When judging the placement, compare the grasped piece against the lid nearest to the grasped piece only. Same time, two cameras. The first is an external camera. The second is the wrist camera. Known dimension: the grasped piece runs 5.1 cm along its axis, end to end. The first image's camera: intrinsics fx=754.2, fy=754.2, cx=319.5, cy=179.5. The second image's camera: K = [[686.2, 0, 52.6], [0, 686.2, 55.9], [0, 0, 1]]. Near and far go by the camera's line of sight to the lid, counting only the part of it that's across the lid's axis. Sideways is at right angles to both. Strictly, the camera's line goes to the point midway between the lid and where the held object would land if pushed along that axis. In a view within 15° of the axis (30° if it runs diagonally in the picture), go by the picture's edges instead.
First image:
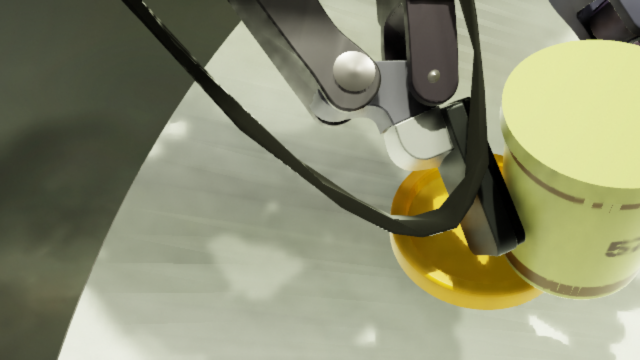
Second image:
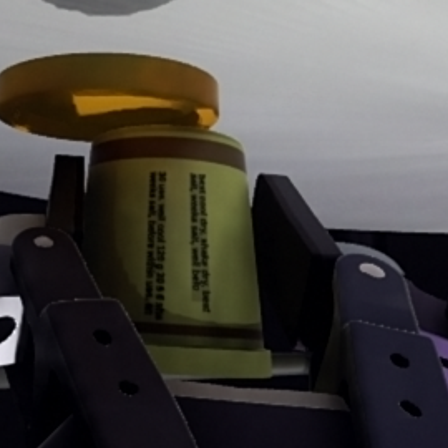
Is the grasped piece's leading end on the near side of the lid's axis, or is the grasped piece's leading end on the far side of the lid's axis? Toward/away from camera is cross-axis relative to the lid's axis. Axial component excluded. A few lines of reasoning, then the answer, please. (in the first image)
The first image: leading end at (569, 242), lid at (480, 217)
The second image: leading end at (166, 143), lid at (104, 119)
Let g be the gap along the axis, d the offset away from the first image's camera, and s the offset to the right in the first image
s ≈ 24.3 mm
In the first image it looks -2.1 mm out along the axis: 0.6 g + 0.79 d - 0.07 s = -2.1
In the second image it looks 5.3 mm out along the axis: 0.97 g - 0.16 d + 0.18 s = 5.3
Solving: g = 0.8 mm, d = -1.1 mm
Answer: Near side
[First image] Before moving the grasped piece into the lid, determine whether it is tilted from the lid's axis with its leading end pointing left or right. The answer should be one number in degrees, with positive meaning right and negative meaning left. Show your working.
Leading end at (569, 242)
50 mm back along its center line: (609, 108)
If it were straight, that would be at (616, 112)
The difference has a component of 7.6 px left
At about 4.83 px/mm, that's 7.6 / 4.83 = 1.6 mm
Its tail end leans asin(1.6 / 50) = 2° that way, so its leading end points right
Answer: +2
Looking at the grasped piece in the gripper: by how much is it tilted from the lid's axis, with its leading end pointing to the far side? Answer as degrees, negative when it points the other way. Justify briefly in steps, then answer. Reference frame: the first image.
Leading end at (569, 242)
50 mm back along its center line: (609, 108)
If it were straight, that would be at (616, 112)
The difference has a component of 2.4 px to the far side
At about 3.17 px/mm, that's 2.4 / 3.17 = 0.8 mm
Its tail end leans asin(0.8 / 50) = 1° that way, so its leading end points to the near side
Answer: -1
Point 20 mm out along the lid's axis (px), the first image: (489, 171)
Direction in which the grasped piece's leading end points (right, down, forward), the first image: [0.07, 0.65, 0.76]
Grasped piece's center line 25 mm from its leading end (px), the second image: (165, 247)
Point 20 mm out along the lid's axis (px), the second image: (102, 209)
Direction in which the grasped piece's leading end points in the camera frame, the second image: [0.07, -0.93, 0.36]
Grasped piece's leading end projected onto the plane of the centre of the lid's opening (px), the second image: (166, 140)
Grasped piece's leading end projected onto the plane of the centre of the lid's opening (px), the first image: (568, 244)
